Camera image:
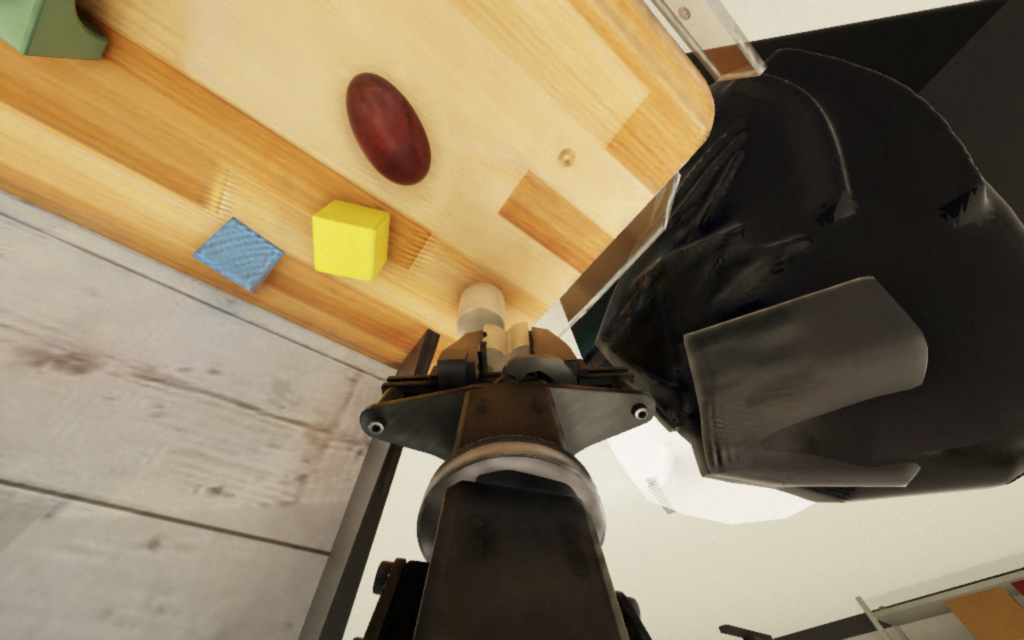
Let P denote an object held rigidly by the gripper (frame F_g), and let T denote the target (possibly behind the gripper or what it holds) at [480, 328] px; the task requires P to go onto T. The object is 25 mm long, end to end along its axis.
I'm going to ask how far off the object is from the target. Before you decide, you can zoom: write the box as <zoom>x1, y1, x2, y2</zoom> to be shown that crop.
<zoom>420, 260, 600, 440</zoom>
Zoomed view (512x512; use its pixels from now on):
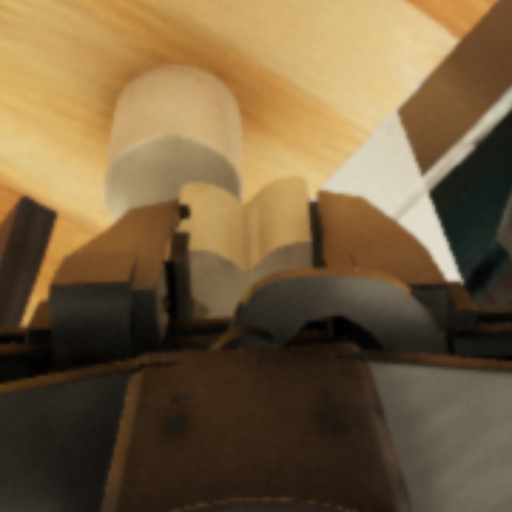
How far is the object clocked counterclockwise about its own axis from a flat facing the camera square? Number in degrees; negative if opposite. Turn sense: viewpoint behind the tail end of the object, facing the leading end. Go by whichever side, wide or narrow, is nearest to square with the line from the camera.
2.3
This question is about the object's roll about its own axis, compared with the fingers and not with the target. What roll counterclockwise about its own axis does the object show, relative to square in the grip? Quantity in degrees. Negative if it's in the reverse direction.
2.0
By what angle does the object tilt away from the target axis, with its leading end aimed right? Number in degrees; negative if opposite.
1.0
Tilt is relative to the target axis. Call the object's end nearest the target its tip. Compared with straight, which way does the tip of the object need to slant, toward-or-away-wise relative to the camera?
Toward the camera
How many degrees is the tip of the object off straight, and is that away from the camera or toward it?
9.5°, away from the camera
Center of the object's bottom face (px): [247, 235]
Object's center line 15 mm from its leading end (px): [248, 276]
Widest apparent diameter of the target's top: 141 px
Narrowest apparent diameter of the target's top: 112 px
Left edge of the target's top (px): [102, 194]
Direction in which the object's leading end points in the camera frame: [-0.03, -0.42, 0.91]
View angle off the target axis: 36.0°
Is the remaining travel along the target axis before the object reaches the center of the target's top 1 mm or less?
No
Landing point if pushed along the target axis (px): [245, 194]
